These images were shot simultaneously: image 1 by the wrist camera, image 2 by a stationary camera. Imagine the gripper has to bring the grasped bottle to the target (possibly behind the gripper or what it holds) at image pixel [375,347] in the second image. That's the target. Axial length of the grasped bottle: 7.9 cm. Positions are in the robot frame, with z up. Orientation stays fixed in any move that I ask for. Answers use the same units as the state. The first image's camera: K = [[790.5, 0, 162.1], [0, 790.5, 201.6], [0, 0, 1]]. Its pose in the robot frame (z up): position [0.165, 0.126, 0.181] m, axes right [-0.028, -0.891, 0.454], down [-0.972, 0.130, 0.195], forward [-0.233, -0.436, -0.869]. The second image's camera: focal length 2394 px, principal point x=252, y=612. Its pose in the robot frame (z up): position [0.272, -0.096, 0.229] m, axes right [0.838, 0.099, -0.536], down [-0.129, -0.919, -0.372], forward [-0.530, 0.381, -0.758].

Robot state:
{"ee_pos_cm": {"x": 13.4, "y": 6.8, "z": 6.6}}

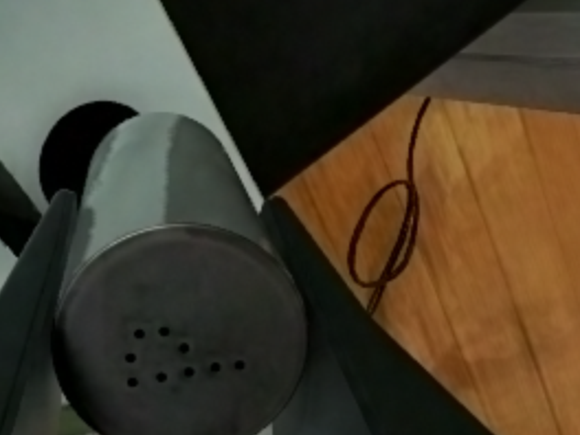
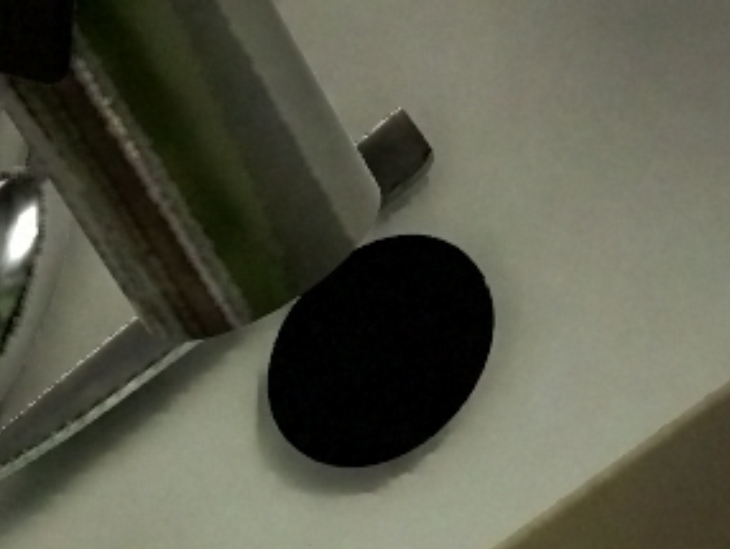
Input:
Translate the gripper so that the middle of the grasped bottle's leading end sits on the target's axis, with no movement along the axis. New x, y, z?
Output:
{"x": 13.4, "y": 7.0, "z": 6.6}
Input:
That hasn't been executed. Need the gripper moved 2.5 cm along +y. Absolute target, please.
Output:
{"x": 13.4, "y": 9.3, "z": 6.6}
